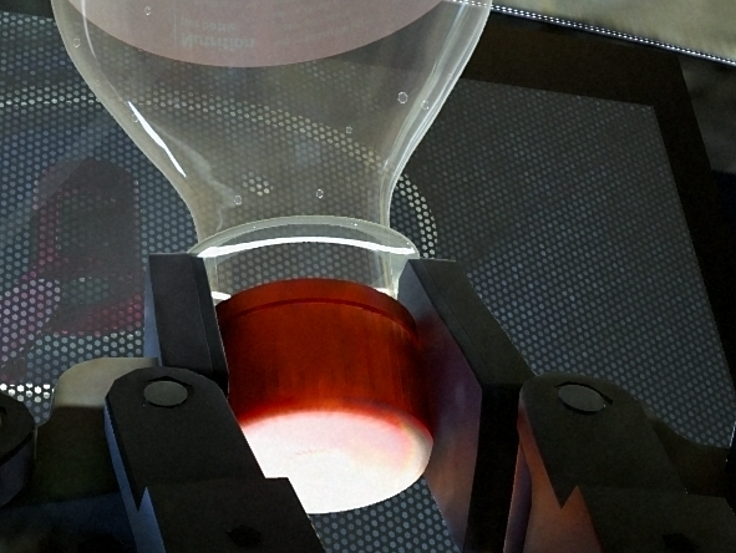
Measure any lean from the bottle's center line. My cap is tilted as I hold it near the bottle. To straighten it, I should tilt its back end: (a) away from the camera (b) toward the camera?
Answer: a
